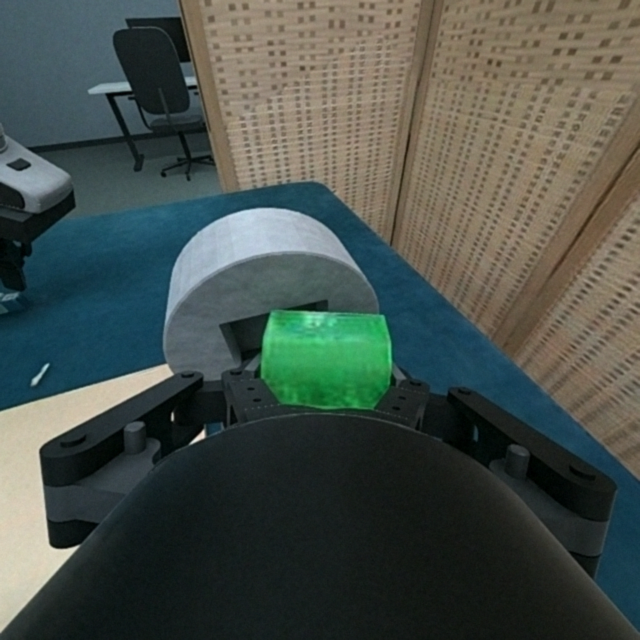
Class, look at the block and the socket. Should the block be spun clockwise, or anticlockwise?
anticlockwise

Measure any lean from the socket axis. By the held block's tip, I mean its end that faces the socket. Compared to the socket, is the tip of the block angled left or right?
Right.

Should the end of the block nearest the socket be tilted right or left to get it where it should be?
left

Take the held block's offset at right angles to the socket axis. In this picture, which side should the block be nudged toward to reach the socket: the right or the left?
It should be nudged toward the left.

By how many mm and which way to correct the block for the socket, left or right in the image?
24.2 mm left

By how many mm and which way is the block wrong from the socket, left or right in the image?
24.2 mm right

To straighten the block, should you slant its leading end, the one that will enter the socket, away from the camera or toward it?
toward

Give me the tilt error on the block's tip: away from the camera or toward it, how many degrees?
Away from the camera, 11°

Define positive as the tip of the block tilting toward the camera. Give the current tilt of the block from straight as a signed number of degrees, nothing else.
-11
